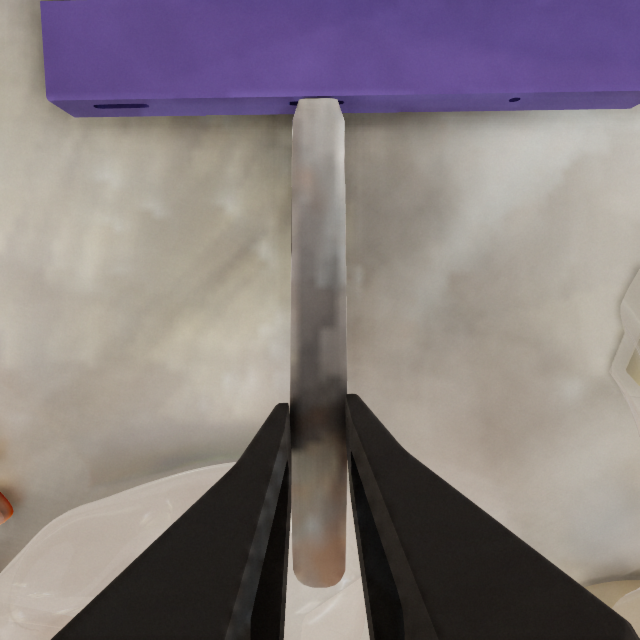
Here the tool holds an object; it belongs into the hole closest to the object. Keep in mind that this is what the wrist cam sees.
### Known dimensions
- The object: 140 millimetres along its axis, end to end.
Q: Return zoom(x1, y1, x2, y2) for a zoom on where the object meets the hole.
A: zoom(170, 40, 430, 300)
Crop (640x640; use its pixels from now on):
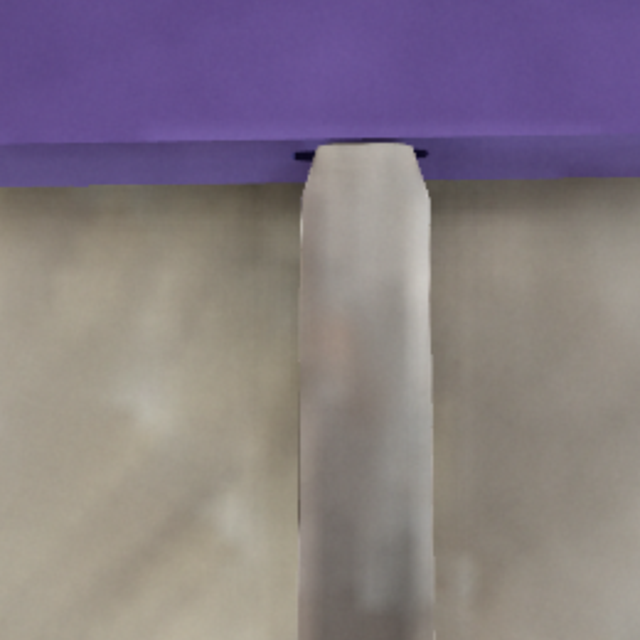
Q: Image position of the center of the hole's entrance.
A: [359, 155]
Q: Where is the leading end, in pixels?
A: [364, 143]
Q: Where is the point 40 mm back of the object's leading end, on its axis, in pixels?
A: [365, 602]
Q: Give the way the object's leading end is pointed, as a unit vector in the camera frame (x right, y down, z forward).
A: [0.00, -0.94, -0.35]
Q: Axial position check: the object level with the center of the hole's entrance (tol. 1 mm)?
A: Yes
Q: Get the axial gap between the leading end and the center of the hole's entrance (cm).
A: 0.06 cm
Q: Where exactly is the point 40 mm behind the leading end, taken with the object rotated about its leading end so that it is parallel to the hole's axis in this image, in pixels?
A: [368, 619]
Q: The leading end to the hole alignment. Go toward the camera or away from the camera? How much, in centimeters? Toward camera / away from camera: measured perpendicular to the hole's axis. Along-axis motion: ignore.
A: Away, 0.37 cm
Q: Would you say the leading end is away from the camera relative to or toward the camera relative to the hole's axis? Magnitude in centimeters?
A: Toward, 0.37 cm
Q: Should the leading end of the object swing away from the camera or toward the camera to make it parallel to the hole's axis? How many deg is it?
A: Away, 15°
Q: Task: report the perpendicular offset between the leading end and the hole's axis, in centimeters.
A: 0.37 cm
